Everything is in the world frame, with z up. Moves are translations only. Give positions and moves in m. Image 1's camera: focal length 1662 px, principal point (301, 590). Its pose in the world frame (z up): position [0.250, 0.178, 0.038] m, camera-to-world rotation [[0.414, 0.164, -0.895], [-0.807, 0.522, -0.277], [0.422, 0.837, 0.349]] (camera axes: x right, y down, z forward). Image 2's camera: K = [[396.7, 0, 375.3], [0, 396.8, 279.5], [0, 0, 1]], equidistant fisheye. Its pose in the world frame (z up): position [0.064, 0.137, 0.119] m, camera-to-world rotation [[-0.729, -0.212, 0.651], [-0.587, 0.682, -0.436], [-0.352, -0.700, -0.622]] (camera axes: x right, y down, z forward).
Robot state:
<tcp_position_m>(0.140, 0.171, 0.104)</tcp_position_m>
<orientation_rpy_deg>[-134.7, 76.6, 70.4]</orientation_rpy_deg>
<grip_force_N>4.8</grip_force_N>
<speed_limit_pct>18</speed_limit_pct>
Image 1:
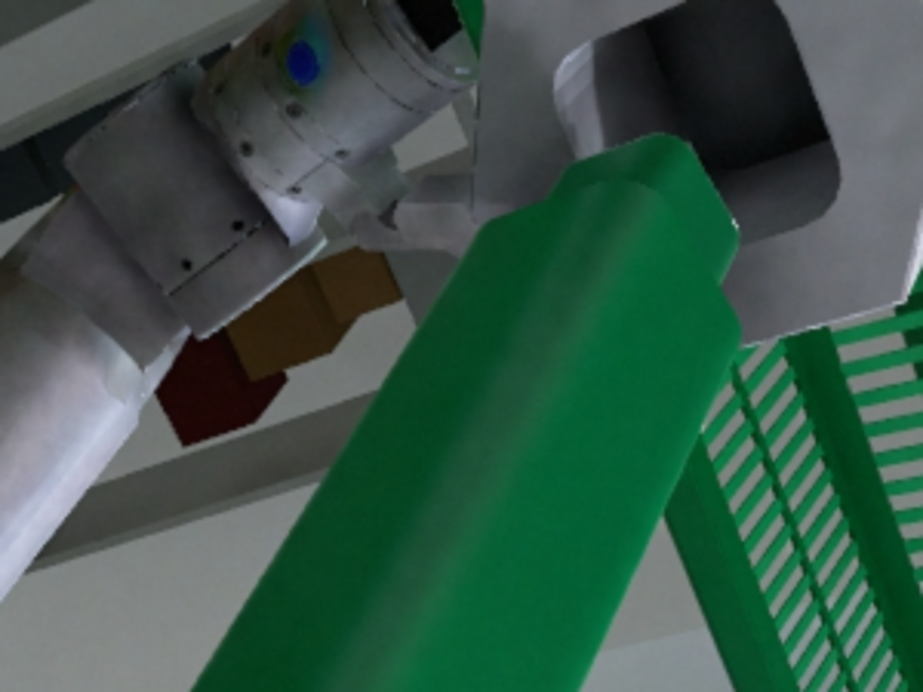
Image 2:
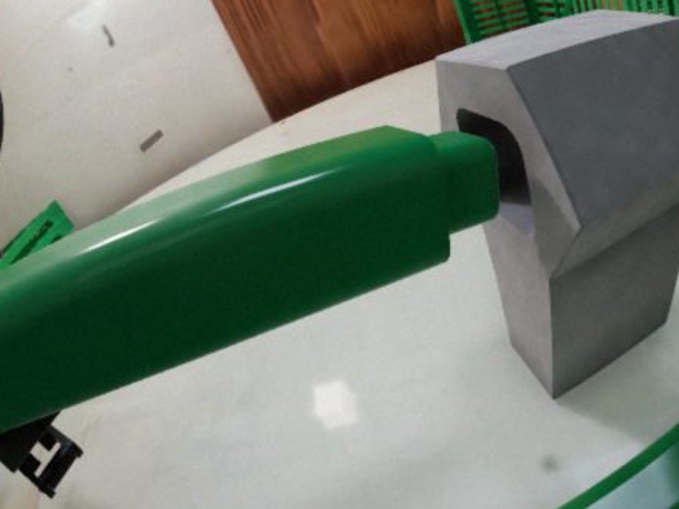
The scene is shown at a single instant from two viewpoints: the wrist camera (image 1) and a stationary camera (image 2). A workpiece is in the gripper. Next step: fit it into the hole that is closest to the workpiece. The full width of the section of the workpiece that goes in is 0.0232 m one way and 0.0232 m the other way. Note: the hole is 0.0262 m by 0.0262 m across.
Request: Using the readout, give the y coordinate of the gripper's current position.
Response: 0.171

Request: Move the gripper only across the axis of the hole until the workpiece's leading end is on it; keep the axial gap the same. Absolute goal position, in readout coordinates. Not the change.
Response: (0.144, 0.169, 0.100)
